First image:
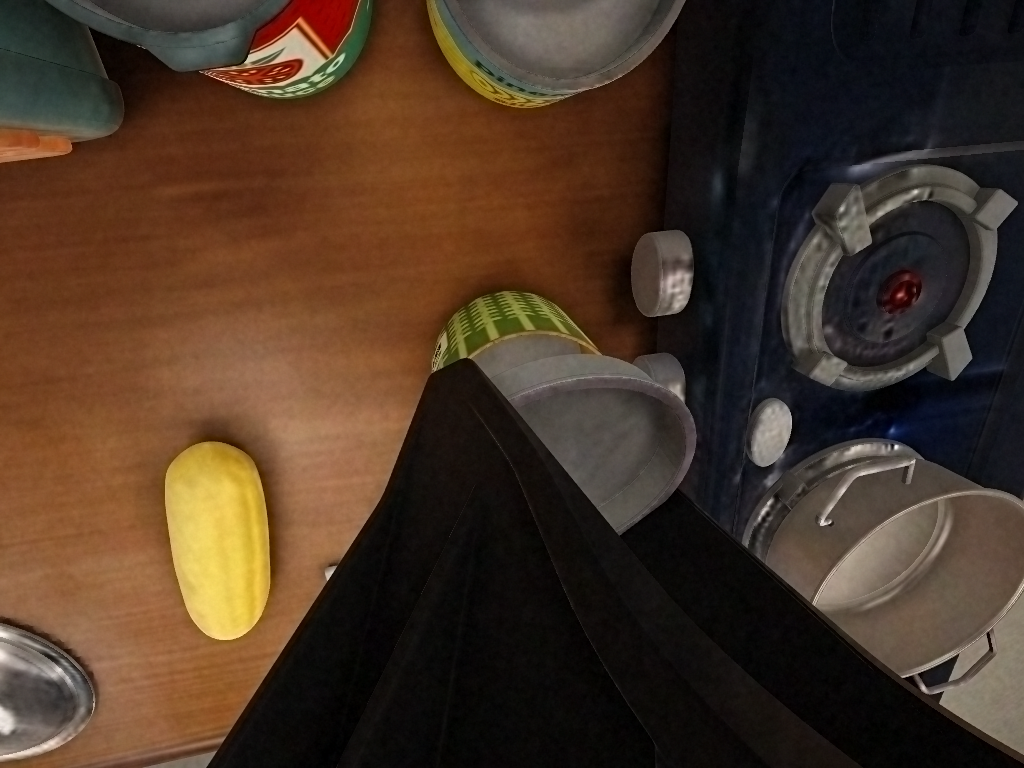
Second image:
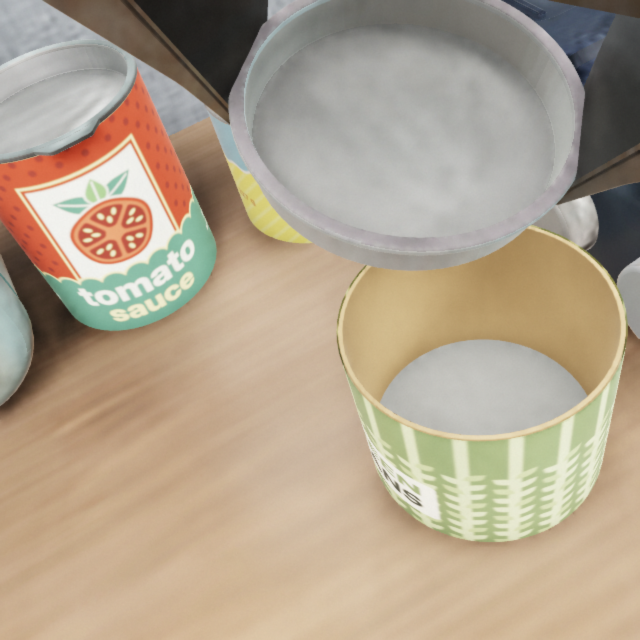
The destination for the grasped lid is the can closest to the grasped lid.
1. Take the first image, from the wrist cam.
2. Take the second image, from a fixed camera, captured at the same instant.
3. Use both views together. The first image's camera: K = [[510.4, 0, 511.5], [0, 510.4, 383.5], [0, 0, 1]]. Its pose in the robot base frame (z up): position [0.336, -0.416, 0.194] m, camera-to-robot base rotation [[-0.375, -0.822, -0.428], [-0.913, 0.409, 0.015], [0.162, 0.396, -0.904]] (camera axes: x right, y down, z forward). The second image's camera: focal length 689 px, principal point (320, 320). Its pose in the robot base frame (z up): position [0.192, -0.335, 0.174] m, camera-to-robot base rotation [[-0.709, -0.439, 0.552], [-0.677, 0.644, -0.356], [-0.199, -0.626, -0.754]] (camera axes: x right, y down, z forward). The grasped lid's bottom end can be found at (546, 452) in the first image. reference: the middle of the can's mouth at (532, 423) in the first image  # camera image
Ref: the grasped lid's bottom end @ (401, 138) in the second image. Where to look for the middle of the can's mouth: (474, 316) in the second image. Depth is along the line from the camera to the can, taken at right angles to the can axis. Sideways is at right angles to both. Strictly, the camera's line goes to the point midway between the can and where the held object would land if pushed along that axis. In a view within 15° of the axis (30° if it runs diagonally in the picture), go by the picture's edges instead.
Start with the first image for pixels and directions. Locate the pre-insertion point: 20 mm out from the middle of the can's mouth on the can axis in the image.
(545, 456)

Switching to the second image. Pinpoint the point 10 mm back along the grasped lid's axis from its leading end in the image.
(409, 100)

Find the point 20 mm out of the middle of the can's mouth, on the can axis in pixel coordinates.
(471, 254)

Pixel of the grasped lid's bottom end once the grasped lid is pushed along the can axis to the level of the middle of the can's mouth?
(421, 285)

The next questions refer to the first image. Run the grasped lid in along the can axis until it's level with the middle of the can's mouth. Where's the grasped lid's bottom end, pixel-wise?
(516, 382)

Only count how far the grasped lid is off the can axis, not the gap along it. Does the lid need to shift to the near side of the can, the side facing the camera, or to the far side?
far

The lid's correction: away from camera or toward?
Away from the camera.

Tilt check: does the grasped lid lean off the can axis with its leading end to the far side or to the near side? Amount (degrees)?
18.6° to the near side

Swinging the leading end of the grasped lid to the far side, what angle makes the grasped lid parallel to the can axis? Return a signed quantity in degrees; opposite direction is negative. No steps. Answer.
18.6

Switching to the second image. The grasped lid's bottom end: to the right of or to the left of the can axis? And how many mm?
11.4 mm left

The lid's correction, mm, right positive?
11.4 mm
